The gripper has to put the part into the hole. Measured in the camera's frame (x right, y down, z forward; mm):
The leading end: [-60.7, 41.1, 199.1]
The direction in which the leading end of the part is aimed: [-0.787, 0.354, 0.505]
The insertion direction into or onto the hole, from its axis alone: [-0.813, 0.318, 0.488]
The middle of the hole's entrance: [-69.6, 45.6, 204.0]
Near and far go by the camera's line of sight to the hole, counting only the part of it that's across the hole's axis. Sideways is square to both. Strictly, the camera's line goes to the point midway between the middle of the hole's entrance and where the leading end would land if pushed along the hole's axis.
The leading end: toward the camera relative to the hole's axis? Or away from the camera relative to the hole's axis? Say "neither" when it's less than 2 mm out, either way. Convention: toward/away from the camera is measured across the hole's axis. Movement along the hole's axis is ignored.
neither
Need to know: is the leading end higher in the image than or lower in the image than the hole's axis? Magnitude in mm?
higher, 1.0 mm
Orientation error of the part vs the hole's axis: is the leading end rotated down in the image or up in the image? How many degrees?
down, 2.3 deg
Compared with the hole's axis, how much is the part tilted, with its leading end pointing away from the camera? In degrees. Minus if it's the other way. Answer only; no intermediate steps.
1.5
